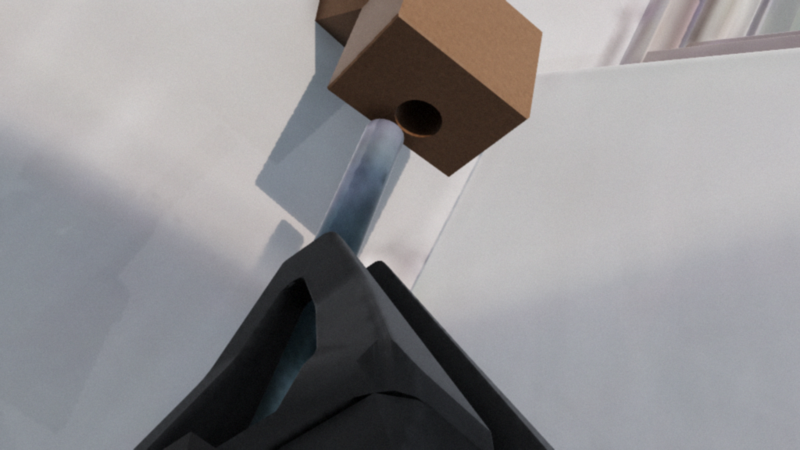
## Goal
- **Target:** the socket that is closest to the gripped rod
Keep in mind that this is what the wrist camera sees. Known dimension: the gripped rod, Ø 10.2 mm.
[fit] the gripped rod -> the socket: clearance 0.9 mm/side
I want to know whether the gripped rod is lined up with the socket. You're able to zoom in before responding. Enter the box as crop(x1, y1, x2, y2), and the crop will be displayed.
crop(310, 80, 470, 240)
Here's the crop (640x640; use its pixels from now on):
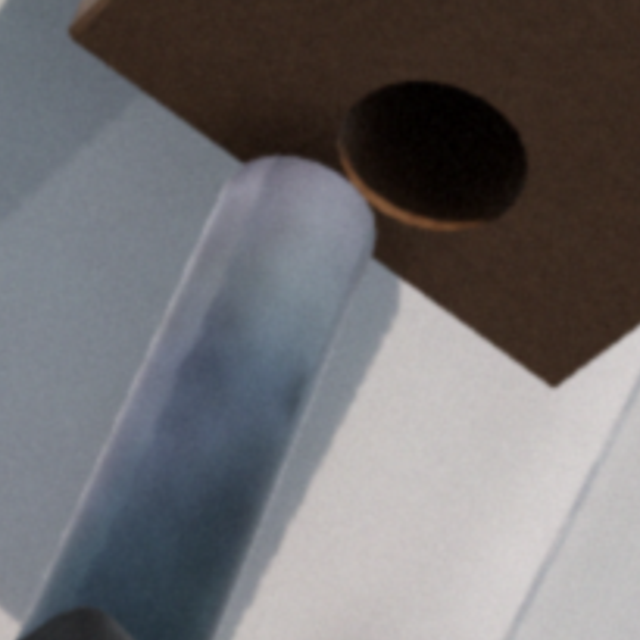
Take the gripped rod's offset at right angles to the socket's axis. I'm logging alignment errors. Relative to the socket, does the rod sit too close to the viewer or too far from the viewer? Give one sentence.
It sits too far from the viewer.
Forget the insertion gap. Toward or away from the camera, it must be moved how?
Toward the camera
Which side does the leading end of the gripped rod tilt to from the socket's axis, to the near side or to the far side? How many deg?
2° to the near side
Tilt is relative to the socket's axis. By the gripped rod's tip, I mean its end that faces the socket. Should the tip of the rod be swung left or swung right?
It should be swung left.
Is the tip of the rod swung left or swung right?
It's swung right.
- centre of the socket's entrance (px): x=432, y=157
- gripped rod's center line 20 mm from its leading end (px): x=205, y=434
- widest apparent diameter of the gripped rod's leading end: 162 px
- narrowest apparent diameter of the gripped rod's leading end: 112 px
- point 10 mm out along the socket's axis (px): x=400, y=264
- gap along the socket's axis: 2.4 mm
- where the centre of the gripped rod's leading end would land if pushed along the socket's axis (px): x=311, y=184
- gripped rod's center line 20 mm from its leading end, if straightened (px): x=227, y=431
